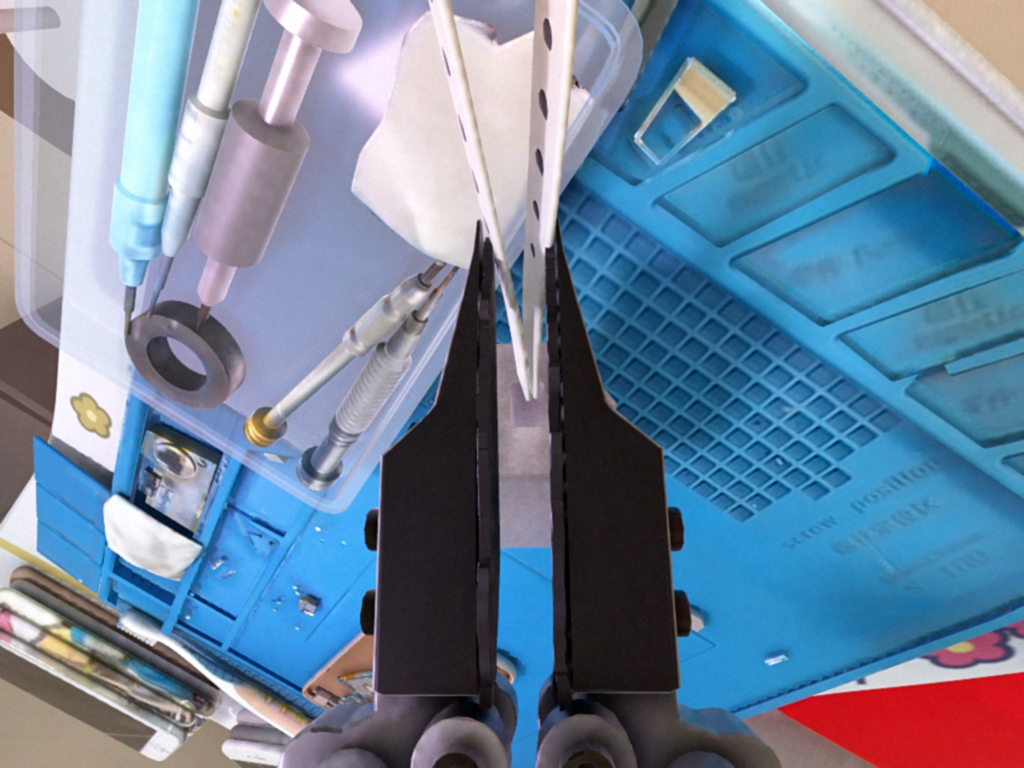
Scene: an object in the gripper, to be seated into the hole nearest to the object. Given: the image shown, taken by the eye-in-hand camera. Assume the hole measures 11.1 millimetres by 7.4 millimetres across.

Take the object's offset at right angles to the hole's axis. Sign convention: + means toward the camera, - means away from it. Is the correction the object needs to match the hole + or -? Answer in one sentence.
The correction is +.
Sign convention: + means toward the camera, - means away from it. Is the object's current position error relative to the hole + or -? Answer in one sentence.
The error is -.
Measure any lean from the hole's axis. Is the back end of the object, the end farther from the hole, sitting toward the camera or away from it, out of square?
Toward the camera
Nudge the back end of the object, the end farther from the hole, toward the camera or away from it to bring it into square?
Away from it
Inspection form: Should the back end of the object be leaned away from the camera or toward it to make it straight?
The back end should be leaned 4° away from the camera.
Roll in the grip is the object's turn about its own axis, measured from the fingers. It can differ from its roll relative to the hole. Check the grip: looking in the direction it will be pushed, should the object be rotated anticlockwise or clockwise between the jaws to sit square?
It should be rotated clockwise between the jaws.
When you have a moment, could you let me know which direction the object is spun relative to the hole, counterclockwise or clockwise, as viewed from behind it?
Counterclockwise
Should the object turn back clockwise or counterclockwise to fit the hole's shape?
clockwise
